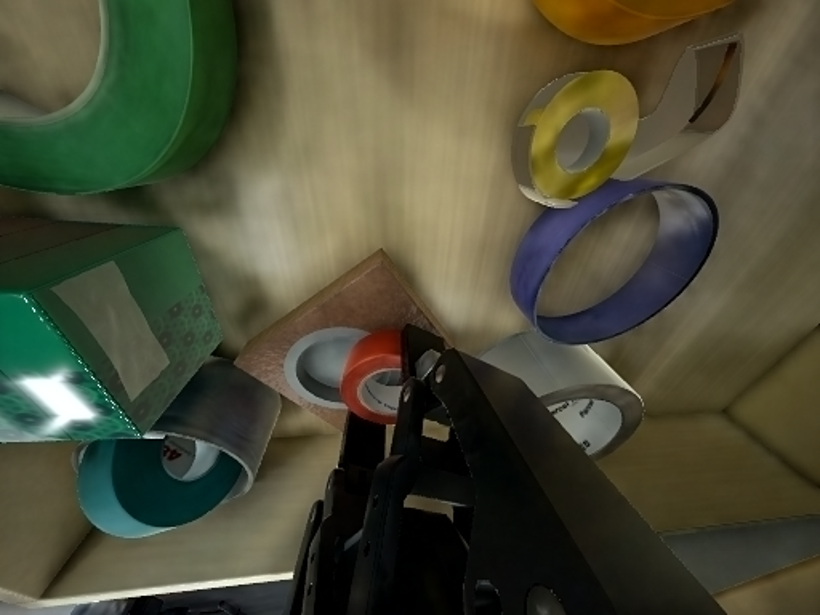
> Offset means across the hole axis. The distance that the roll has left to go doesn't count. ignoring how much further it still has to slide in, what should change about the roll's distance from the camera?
make it farther
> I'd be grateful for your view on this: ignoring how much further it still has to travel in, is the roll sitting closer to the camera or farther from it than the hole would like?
closer
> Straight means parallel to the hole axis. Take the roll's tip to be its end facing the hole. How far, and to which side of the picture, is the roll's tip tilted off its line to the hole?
4° to the right
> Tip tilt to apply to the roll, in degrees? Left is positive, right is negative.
+4°
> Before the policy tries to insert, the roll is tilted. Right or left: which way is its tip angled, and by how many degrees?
Right, 4 degrees
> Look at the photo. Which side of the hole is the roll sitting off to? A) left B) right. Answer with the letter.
B
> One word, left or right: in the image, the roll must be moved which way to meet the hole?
left
